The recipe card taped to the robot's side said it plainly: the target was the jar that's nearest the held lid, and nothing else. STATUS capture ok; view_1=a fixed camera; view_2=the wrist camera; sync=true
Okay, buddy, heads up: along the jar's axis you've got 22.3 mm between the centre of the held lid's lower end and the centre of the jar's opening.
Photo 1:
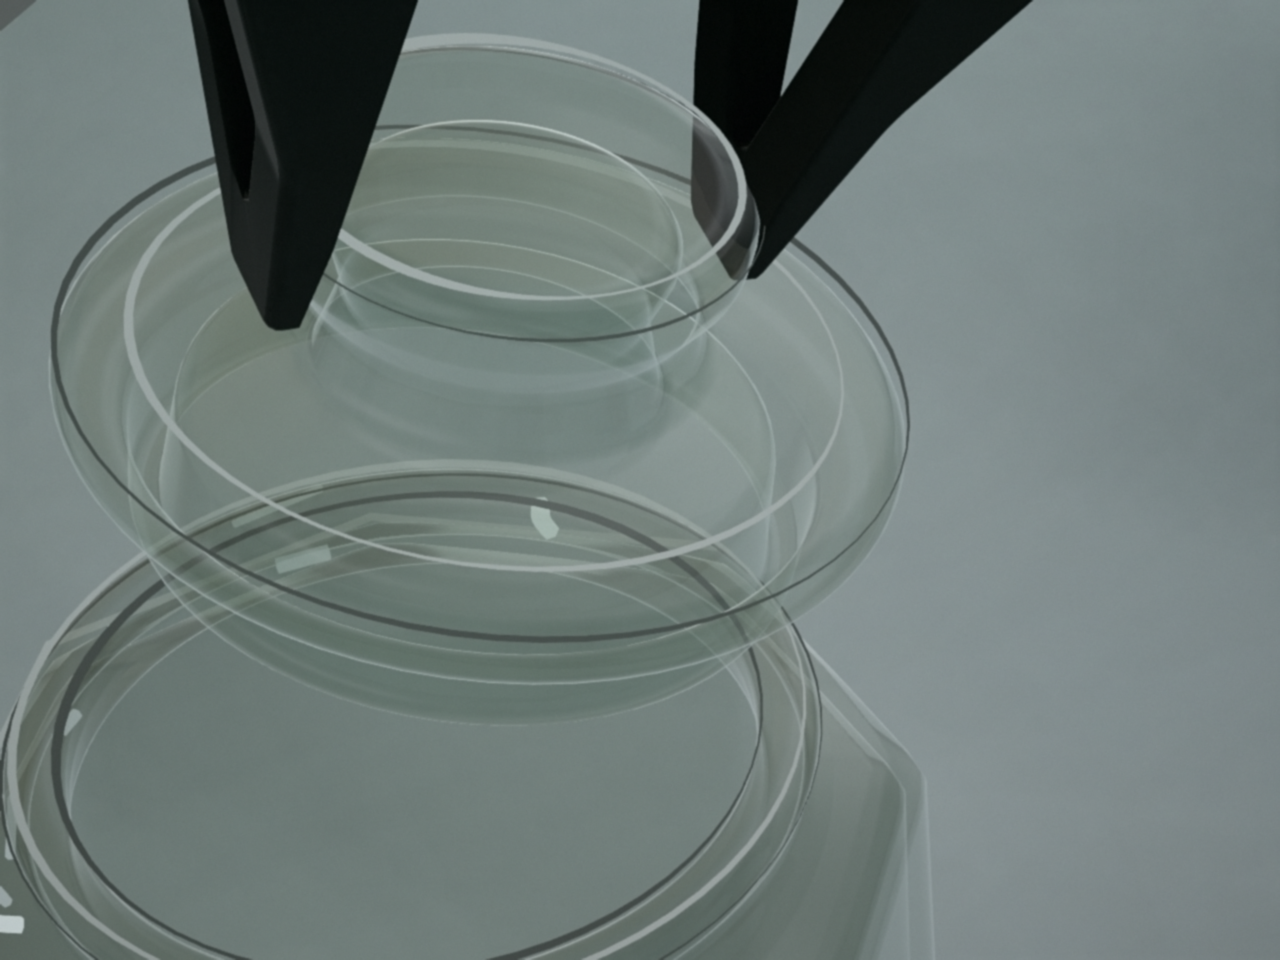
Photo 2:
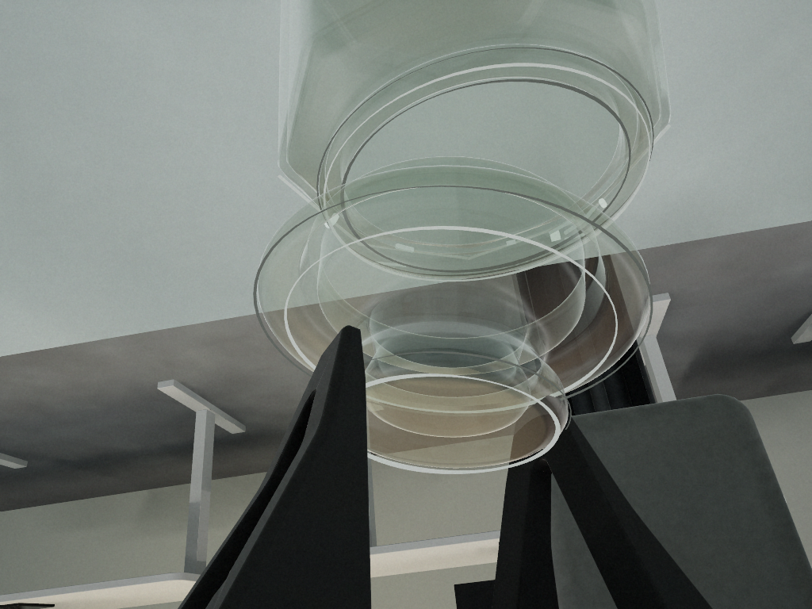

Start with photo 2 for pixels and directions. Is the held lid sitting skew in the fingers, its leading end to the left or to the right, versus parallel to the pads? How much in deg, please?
0.2 degrees left

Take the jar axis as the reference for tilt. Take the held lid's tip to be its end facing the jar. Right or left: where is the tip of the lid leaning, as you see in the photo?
right

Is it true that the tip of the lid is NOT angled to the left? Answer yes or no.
yes

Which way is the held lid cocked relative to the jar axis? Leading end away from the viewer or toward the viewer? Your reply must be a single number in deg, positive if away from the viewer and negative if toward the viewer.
8.5
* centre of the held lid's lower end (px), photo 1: [463, 515]
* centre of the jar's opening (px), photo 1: [412, 721]
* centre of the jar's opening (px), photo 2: [483, 195]
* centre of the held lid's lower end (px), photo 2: [450, 264]
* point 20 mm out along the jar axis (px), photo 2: [495, 252]
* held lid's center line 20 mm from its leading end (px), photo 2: [447, 325]
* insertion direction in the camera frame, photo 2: [-0.09, -0.87, 0.48]
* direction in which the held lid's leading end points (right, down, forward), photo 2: [0.08, -0.81, 0.58]
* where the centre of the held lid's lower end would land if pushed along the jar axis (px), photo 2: [440, 199]
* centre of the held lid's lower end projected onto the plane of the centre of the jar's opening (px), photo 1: [480, 660]

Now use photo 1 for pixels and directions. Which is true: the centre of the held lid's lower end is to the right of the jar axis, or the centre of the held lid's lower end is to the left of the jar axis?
right

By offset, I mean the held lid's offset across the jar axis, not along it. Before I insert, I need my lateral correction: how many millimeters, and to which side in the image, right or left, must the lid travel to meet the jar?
8.8 mm, left
